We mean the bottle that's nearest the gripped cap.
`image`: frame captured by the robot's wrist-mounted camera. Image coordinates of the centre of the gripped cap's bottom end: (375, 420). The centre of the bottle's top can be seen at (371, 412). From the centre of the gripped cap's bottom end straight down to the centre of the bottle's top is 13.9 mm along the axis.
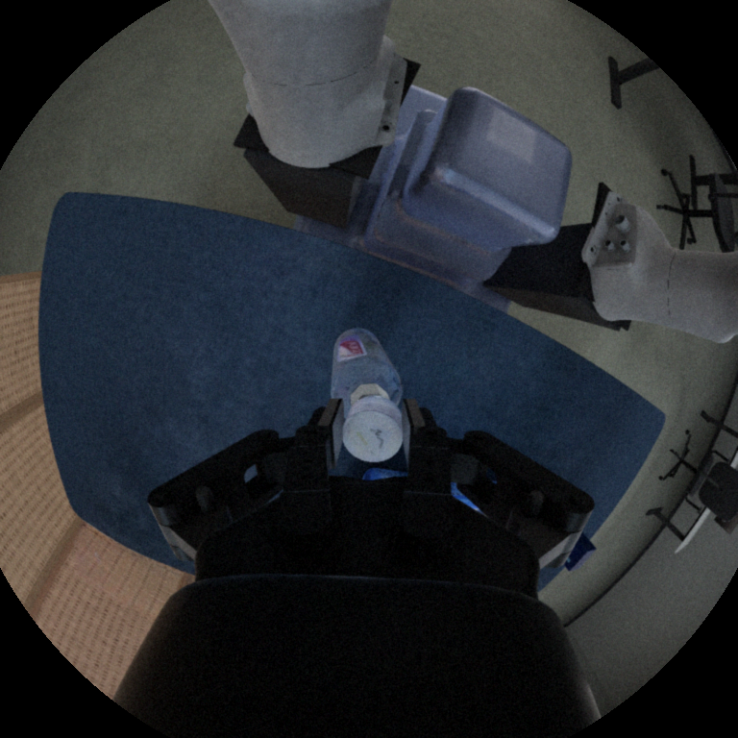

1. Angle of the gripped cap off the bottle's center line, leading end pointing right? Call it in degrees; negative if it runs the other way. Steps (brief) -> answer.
Leading end at (375, 420)
20 mm back along its center line: (372, 436)
If it were straight, that would be at (380, 437)
The difference has a component of 7.5 px left
At about 1.86 px/mm, that's 7.5 / 1.86 = 4.0 mm
Its back end leans asin(4.0 / 20) = 12° that way, so its leading end points right
So: 12

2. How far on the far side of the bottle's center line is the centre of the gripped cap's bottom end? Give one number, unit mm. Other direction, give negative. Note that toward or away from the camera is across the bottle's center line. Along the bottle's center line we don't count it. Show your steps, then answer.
Leading end at (375, 420), bottle at (371, 412)
Gap along the axis ≈ 13.9 mm
Pushed straight on, it lands at (372, 410)
Its miss has a component of 2.0 px closer to the camera
Scale that way ≈ 1.38 px/mm
Offset = 2.0 / 1.38 = 1.4 mm
So: -1.4

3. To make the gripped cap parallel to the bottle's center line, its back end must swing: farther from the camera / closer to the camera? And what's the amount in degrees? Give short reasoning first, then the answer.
Leading end at (375, 420)
20 mm back along its center line: (372, 436)
If it were straight, that would be at (380, 437)
The difference has a component of 1.9 px closer to the camera
At about 1.56 px/mm, that's 1.9 / 1.56 = 1.2 mm
Its back end leans asin(1.2 / 20) = 3° that way, so its leading end points farther from the camera
So: Farther, 3°

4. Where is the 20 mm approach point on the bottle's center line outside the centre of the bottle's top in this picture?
(375, 427)

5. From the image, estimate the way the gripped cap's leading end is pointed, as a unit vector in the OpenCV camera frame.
[0.11, -0.29, 0.95]

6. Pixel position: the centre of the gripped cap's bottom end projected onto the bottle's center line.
(374, 422)

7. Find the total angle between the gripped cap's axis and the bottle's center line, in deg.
12°
